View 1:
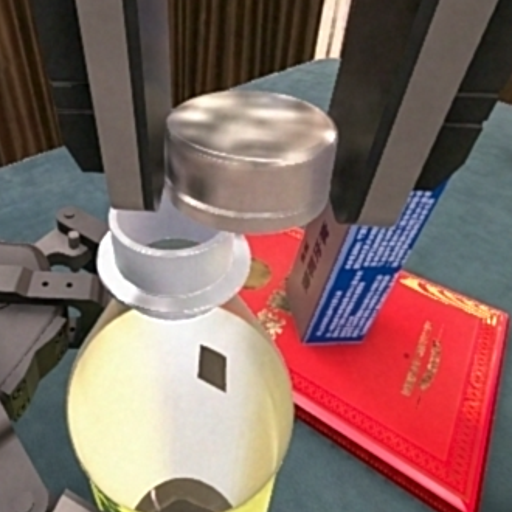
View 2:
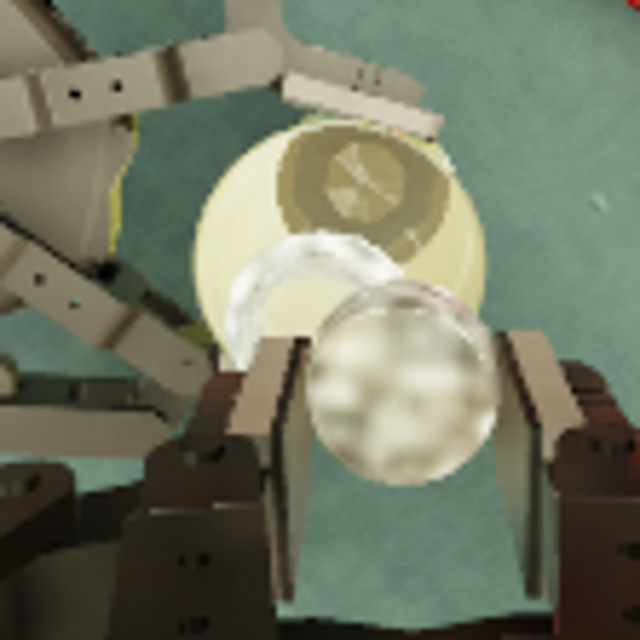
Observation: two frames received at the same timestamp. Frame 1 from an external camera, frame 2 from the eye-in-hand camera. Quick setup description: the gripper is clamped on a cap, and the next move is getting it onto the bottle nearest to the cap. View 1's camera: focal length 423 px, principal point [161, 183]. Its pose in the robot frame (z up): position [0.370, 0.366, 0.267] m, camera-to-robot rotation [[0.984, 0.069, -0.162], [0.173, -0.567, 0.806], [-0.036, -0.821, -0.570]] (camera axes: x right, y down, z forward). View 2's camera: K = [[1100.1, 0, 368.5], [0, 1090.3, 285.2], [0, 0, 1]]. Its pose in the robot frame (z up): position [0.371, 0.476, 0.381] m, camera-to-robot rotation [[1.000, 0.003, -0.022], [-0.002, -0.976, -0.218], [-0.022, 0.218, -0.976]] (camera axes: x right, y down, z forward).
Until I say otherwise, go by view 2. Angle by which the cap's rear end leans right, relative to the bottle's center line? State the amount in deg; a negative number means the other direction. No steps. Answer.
-0.3
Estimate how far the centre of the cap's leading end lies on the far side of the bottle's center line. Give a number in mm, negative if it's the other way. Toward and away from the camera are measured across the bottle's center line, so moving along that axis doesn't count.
0
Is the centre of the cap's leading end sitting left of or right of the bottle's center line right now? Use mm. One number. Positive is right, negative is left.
13
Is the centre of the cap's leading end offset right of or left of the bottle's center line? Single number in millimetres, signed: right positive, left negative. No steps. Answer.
13
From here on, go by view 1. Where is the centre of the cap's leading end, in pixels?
[243, 183]
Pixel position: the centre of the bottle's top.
[171, 210]
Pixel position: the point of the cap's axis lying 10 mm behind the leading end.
[248, 132]
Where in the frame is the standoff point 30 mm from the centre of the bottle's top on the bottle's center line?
[167, 59]
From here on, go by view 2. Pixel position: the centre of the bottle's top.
[316, 343]
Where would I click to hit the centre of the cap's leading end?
[401, 371]
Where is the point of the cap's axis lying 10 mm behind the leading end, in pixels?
[402, 389]
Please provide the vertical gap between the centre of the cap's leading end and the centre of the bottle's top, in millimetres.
9 mm
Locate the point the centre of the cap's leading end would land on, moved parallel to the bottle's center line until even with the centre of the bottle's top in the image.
[401, 354]
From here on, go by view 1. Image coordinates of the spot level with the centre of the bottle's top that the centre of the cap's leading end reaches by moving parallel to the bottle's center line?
[240, 222]
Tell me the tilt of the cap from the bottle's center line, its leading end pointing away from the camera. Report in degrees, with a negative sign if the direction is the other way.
-1.8
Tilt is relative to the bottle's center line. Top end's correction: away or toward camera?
toward
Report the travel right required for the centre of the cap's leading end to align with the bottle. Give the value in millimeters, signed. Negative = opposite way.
-13
